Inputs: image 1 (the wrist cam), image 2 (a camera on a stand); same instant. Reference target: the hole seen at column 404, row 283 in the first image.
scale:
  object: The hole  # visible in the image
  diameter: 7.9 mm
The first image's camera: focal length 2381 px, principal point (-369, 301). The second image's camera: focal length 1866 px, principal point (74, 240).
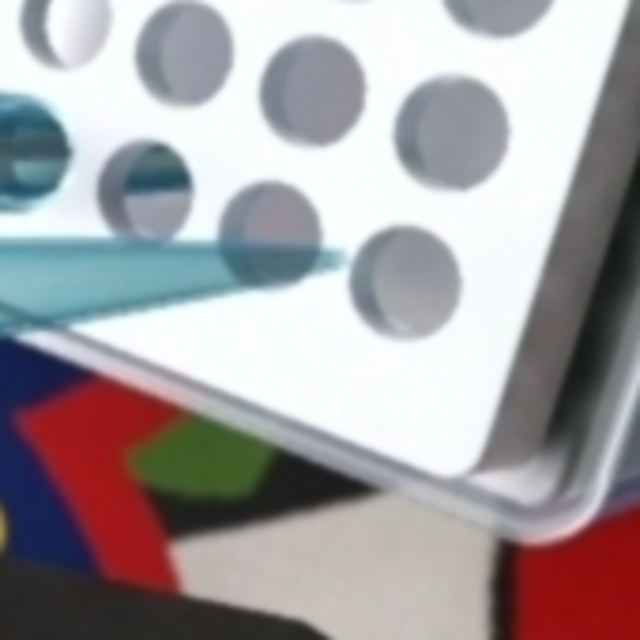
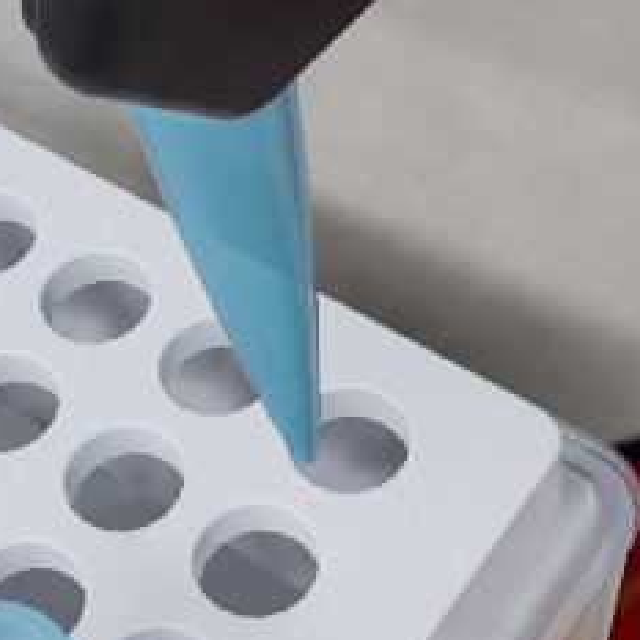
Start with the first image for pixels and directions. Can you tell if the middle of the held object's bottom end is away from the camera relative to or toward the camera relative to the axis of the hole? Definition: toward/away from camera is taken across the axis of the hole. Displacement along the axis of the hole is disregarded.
Away
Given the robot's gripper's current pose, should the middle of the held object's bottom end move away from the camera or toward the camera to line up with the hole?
Toward
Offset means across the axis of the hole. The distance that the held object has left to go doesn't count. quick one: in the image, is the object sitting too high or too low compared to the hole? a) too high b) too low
a
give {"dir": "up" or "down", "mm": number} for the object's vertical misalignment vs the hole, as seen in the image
{"dir": "up", "mm": 2.0}
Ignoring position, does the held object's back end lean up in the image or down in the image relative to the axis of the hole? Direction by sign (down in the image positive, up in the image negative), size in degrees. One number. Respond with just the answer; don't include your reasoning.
1
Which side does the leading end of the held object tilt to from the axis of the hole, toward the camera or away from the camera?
Toward
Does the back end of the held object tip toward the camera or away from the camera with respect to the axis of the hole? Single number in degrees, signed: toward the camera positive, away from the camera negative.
-12
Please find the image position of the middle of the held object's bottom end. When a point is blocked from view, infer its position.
(341, 258)
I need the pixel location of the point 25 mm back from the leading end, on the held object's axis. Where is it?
(85, 279)
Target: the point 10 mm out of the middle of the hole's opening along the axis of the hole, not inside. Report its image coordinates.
(338, 288)
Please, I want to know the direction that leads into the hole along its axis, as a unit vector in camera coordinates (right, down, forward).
[0.67, -0.04, 0.74]
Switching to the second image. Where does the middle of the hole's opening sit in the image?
(348, 437)
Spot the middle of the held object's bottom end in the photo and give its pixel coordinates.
(306, 454)
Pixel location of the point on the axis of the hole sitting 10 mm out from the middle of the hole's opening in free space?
(342, 352)
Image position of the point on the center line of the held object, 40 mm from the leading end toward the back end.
(232, 167)
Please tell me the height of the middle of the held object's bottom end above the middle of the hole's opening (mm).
2.6 mm
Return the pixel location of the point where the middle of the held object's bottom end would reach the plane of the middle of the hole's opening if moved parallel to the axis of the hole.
(308, 474)
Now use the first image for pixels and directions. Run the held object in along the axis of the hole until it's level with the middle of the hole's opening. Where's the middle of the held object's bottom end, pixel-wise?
(357, 257)
